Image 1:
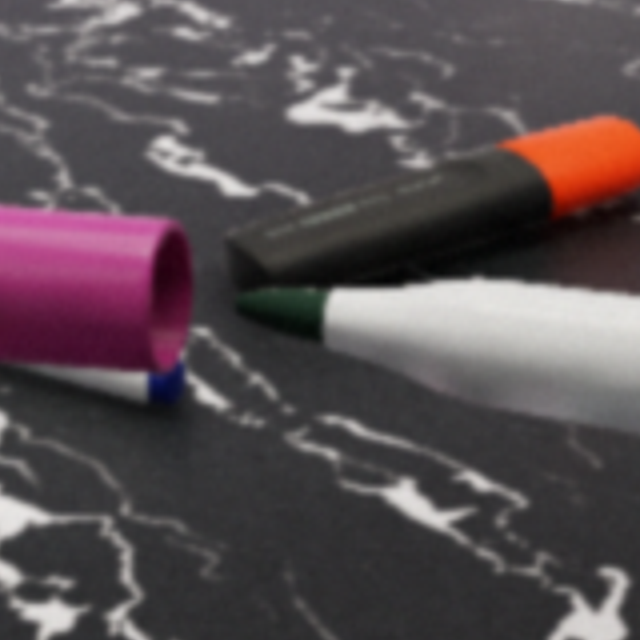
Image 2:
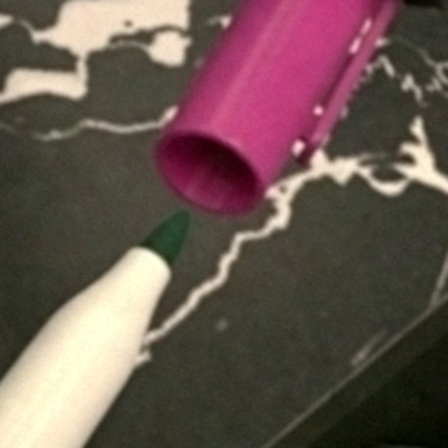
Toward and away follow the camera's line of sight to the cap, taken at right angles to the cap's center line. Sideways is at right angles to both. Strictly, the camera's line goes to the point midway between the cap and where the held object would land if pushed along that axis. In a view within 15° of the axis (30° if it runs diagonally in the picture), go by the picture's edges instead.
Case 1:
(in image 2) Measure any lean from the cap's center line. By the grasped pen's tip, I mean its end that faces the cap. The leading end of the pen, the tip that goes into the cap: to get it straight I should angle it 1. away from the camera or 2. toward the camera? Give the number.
1

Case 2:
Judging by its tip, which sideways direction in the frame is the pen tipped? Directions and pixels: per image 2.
Right

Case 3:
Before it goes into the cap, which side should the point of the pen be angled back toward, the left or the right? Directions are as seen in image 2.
It should be angled back toward the left.
